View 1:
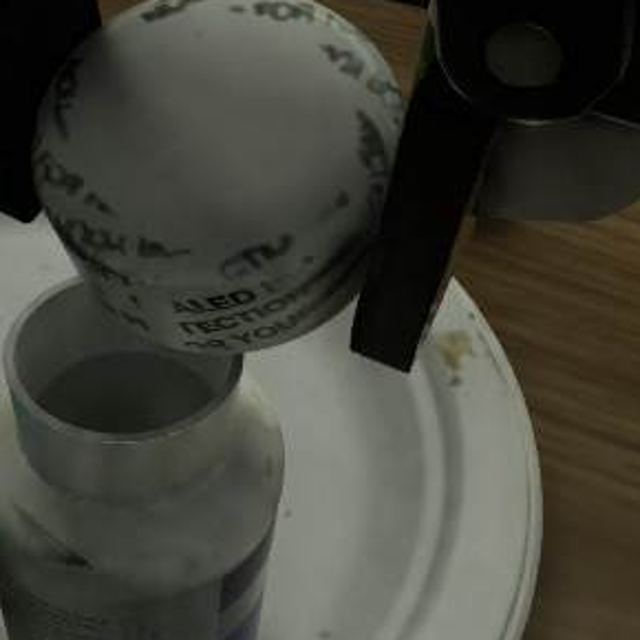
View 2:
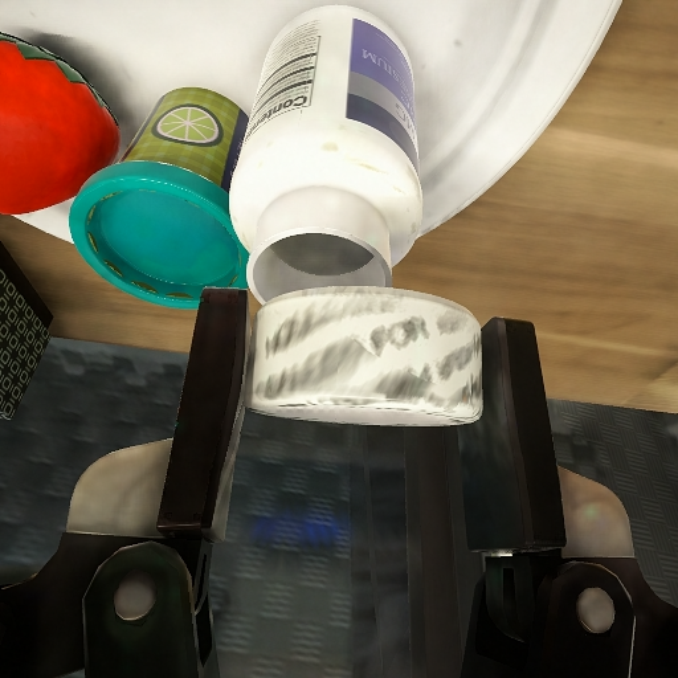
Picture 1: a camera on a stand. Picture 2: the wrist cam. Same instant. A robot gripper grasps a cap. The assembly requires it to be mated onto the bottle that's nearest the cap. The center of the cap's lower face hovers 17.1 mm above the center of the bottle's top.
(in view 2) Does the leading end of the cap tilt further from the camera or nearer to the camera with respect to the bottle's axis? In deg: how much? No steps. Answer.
22° nearer
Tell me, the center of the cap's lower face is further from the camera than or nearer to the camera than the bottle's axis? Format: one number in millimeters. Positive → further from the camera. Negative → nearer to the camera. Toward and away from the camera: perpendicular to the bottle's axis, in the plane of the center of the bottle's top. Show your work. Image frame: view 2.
View 2: leading end at (366, 320), bottle at (319, 283)
View 1: leading end at (227, 212), bottle at (123, 347)
Let g be the gap along the axis, d the offset away from view 2's camera, and s the offset to the right in view 2
s ≈ 9.6 mm
In view 2 it looks 5.6 mm out along the axis: 0.75 g + 0.66 d - 0.04 s = 5.6
In view 1 it looks 15.8 mm out along the axis: 0.69 g - 0.66 d - 0.3 s = 15.8
Solving: g = 17.1 mm, d = -10.4 mm
=> -10.4
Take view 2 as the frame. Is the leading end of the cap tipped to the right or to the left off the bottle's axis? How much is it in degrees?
0°
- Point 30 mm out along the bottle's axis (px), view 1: (116, 151)
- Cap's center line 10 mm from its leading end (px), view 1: (220, 164)
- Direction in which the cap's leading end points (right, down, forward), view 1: [0.14, 0.39, 0.91]
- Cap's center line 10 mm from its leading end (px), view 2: (363, 376)
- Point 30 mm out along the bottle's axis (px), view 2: (307, 409)
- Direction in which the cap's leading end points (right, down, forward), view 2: [0.06, -0.97, 0.24]
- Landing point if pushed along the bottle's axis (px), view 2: (368, 250)
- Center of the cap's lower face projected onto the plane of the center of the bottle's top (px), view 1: (220, 314)
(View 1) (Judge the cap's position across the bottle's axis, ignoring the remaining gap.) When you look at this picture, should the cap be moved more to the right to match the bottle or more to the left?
left
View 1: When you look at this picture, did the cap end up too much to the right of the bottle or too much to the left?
right
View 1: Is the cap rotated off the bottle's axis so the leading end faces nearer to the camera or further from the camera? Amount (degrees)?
20° further
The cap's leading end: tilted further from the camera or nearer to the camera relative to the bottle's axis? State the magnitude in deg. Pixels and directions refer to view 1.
20° further
